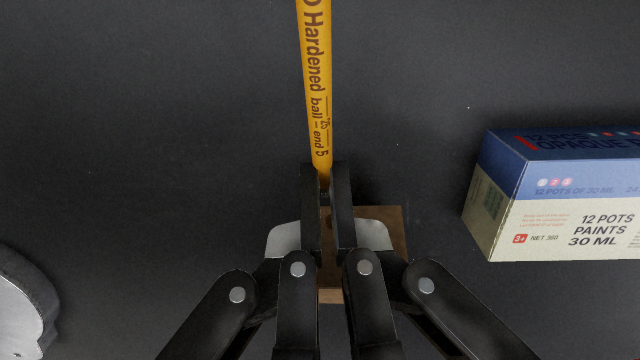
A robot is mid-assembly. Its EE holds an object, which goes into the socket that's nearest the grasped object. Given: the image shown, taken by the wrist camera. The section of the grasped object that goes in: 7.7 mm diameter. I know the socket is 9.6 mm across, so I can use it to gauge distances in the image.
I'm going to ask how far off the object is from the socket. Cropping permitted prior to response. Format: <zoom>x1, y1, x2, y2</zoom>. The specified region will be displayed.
<zoom>270, 160, 390, 280</zoom>
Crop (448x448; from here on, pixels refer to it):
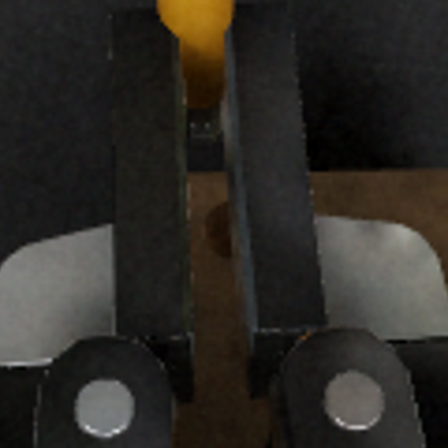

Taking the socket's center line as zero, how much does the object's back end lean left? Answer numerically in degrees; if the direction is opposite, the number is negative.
-3

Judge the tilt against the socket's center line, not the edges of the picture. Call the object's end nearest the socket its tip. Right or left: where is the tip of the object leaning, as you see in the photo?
left

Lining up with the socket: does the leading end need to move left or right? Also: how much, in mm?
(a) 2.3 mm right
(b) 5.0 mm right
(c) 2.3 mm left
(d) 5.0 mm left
a

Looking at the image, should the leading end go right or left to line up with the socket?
Right

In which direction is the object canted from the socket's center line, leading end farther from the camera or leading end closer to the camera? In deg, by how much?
Farther, 1°

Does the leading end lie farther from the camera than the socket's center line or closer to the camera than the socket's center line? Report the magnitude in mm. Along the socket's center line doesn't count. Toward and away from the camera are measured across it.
Closer, 1.6 mm

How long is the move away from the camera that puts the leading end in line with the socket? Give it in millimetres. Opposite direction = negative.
1.6

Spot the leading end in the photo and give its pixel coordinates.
(202, 130)

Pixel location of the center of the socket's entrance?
(235, 229)

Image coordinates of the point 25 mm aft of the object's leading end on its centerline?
(195, 10)

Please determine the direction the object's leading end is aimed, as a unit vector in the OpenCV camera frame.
[0.04, 0.54, 0.84]

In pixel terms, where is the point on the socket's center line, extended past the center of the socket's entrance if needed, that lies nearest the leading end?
(219, 116)

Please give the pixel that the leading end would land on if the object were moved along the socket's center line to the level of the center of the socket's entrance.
(221, 241)

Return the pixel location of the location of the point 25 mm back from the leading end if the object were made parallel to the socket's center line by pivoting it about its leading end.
(181, 10)

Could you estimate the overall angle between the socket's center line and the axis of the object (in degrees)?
3°
